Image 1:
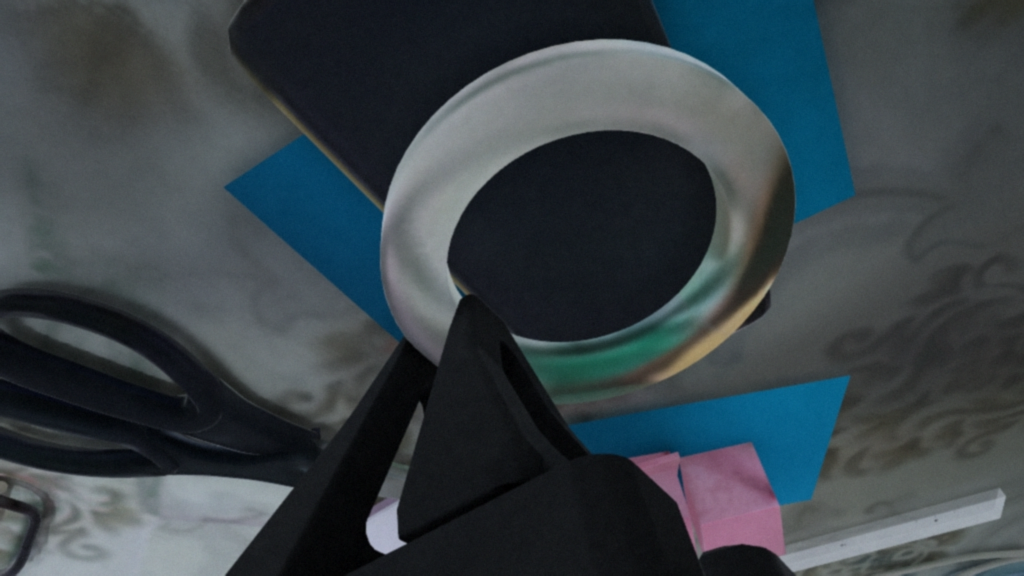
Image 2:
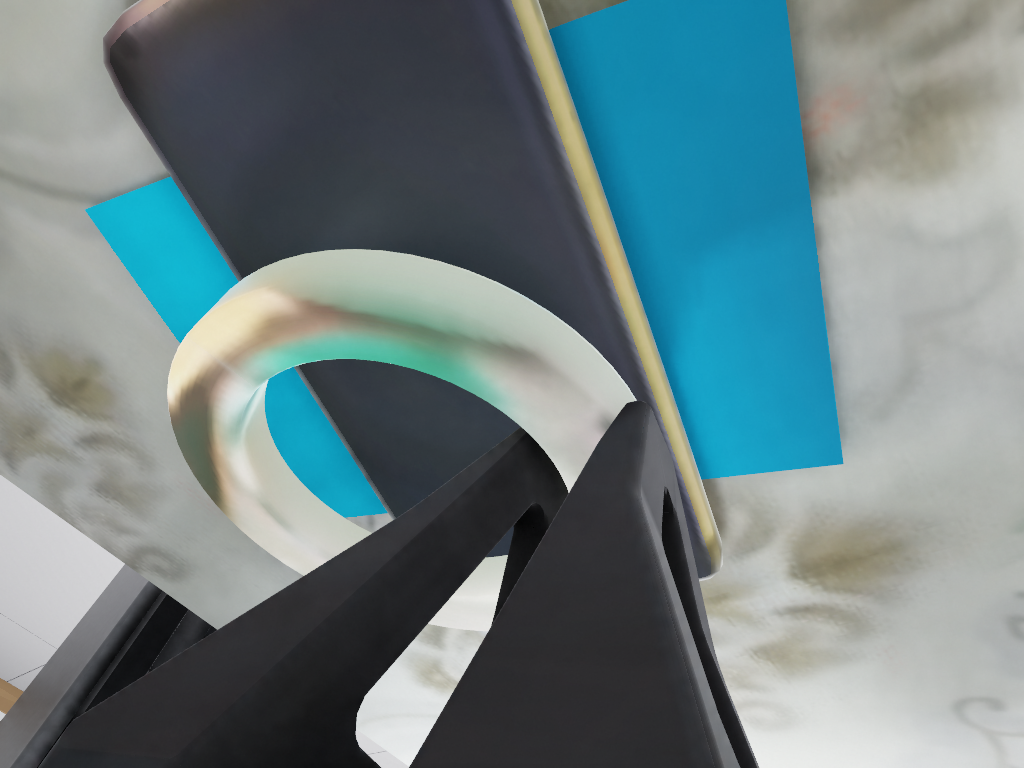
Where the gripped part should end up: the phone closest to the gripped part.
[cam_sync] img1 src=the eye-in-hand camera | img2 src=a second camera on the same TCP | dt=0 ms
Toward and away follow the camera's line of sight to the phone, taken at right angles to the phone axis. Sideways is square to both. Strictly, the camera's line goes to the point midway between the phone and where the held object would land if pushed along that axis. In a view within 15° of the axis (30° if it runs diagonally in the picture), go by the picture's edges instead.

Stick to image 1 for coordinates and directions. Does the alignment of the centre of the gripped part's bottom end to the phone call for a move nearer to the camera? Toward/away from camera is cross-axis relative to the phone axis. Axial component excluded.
no
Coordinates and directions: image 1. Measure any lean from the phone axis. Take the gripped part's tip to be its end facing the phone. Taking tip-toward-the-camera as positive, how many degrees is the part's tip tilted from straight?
-4 degrees
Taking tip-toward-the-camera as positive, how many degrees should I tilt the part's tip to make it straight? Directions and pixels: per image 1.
4 degrees
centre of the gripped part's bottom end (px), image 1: (582, 242)
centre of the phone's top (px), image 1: (567, 207)
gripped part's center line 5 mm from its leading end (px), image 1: (586, 254)
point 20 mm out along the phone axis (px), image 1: (580, 254)
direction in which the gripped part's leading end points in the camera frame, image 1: [-0.12, -0.62, 0.78]
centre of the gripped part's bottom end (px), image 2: (418, 458)
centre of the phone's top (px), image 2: (451, 360)
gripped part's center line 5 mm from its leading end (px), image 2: (410, 477)
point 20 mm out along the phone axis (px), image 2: (424, 419)
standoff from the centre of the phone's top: 23.8 mm
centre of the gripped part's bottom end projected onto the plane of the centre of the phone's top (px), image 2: (451, 385)
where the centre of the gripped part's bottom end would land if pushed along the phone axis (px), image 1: (566, 186)
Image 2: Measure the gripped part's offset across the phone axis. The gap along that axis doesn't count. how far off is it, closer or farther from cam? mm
farther, 6.5 mm
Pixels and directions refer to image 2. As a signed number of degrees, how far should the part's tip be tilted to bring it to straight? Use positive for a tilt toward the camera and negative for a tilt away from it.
-4°
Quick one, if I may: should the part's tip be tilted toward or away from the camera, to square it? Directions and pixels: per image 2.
Away
